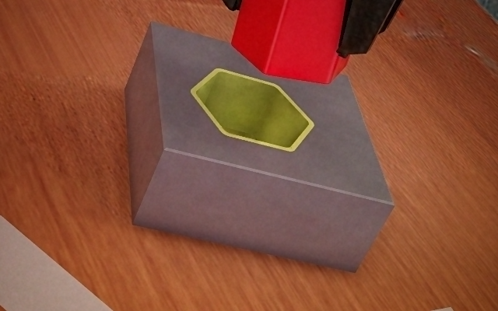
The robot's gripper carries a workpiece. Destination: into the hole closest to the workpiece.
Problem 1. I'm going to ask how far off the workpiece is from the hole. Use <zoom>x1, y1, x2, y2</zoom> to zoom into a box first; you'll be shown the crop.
<zoom>140, 0, 370, 230</zoom>
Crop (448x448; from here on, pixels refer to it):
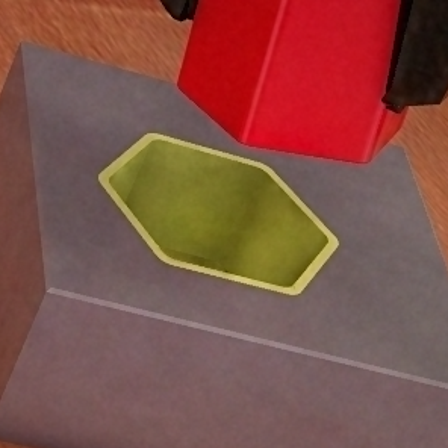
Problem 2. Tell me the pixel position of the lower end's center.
(287, 106)
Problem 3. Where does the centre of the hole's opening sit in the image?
(217, 210)
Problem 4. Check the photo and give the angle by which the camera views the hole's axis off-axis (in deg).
61°
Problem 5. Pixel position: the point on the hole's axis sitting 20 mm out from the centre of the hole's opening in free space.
(258, 123)
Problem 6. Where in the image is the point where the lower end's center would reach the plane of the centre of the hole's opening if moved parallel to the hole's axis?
(238, 211)
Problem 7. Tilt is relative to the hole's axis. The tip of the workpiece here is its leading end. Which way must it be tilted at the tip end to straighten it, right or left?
left
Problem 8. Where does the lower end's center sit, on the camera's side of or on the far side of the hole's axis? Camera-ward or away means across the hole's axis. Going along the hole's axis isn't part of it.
far side
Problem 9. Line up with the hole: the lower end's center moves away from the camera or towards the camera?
towards
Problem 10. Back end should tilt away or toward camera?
toward
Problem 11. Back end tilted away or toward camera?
away
